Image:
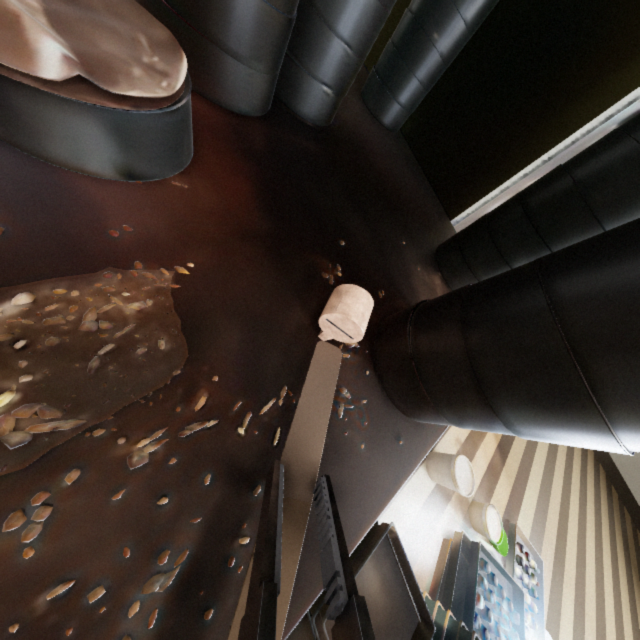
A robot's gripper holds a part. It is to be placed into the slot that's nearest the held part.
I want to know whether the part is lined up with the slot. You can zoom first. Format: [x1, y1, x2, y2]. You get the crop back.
[230, 290, 430, 490]
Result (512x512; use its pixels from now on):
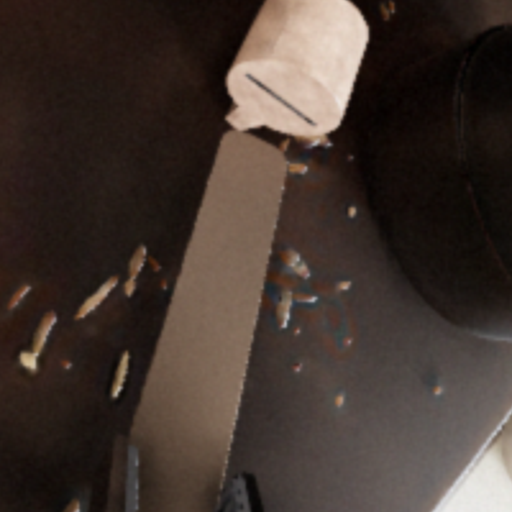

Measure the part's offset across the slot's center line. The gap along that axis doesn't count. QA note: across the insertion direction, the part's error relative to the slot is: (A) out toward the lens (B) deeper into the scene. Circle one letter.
B

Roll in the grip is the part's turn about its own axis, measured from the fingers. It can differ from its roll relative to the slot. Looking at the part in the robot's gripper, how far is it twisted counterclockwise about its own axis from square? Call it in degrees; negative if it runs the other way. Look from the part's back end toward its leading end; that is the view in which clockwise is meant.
-1.5

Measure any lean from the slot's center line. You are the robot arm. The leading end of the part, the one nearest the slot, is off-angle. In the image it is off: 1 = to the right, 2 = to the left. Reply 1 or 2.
2

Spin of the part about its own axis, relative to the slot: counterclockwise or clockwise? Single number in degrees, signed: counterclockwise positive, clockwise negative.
5.0
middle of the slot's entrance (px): (281, 100)
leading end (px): (258, 138)
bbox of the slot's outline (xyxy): [250, 77, 312, 122]
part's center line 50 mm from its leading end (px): (223, 273)
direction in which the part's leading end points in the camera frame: [0.25, -0.80, 0.54]
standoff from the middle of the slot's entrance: 14.7 mm
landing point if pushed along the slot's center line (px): (271, 108)
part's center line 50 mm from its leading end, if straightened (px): (204, 265)
